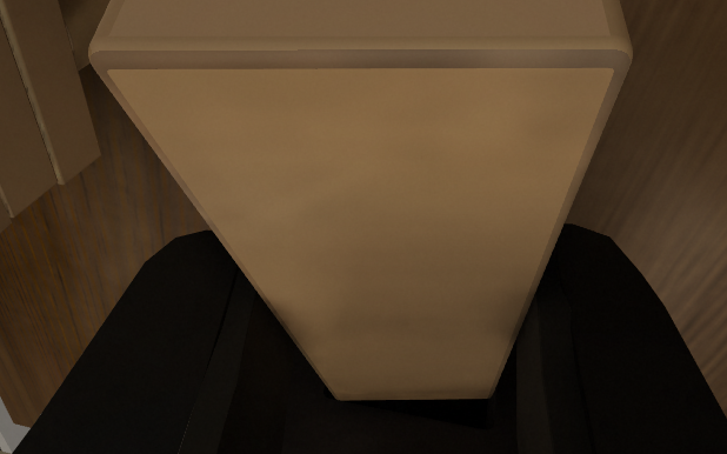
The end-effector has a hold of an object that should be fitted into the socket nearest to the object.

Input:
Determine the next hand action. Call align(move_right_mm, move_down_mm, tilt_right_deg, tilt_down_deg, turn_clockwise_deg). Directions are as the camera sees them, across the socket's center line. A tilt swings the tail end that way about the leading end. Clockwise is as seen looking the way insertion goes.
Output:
align(0.2, 0.6, 1, 1, 11)
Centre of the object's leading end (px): [414, 364]
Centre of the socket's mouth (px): [415, 368]
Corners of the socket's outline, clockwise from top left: [345, 312], [503, 342], [492, 431], [322, 397]
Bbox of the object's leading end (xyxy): [335, 328, 492, 402]
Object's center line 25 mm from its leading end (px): [411, 324]
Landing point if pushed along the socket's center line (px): [414, 366]
